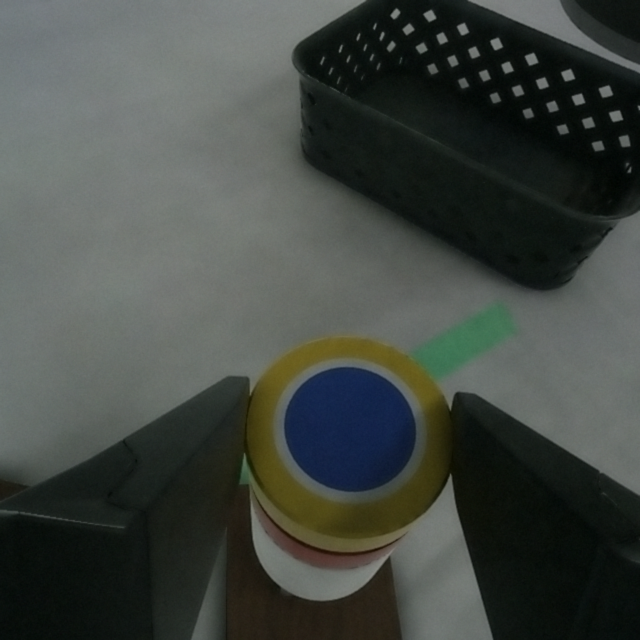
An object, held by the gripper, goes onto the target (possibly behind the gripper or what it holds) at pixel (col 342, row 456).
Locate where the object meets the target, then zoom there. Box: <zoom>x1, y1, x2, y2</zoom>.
<zoom>150, 300, 490, 640</zoom>
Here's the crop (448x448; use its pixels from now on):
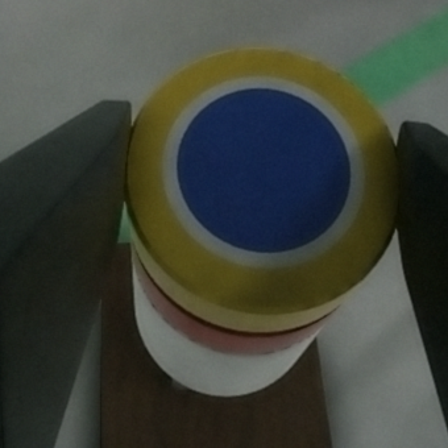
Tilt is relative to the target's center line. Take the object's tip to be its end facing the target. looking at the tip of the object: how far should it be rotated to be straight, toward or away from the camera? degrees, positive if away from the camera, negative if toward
-2.5°
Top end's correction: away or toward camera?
away
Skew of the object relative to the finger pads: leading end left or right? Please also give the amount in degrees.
0.0°
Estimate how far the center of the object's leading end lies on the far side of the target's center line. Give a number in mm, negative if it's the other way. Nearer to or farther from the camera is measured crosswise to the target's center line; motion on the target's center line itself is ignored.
-0.5
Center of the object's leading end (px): [255, 196]
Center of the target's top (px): [253, 206]
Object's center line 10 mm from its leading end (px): [261, 173]
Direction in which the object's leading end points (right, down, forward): [-0.06, 0.54, 0.84]
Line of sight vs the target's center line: 22.4°
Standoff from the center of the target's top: 5.0 mm
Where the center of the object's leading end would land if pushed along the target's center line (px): [252, 208]
